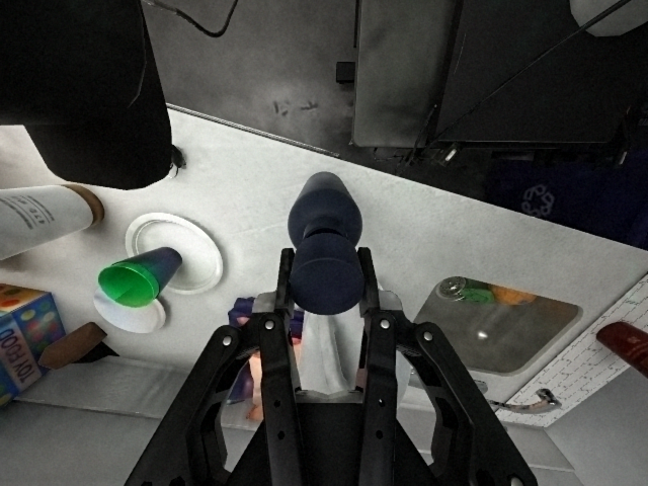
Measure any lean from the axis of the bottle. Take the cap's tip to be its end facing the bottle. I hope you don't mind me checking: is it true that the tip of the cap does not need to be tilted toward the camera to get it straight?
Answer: Yes
